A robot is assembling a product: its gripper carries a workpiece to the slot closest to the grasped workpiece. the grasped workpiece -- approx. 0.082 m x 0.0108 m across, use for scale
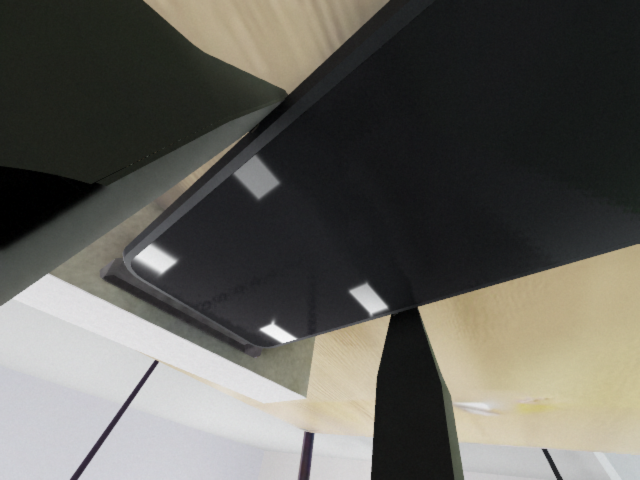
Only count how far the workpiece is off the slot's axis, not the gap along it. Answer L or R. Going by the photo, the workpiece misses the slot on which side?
R

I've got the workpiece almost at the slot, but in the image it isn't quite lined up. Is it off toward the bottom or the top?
top

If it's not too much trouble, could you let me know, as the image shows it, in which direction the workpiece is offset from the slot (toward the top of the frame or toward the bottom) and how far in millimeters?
Toward the top of the frame, 1.6 mm

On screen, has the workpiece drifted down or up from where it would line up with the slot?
Up

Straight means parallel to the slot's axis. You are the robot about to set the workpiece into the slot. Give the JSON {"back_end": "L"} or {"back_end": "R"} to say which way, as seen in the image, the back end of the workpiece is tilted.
{"back_end": "R"}

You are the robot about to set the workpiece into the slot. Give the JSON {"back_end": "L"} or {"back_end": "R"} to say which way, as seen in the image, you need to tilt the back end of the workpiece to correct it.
{"back_end": "L"}

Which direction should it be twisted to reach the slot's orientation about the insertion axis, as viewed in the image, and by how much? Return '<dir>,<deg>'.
clockwise,2

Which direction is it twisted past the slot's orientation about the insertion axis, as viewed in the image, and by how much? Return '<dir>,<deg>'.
counterclockwise,2

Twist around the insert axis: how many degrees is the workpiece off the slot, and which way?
2°, counterclockwise
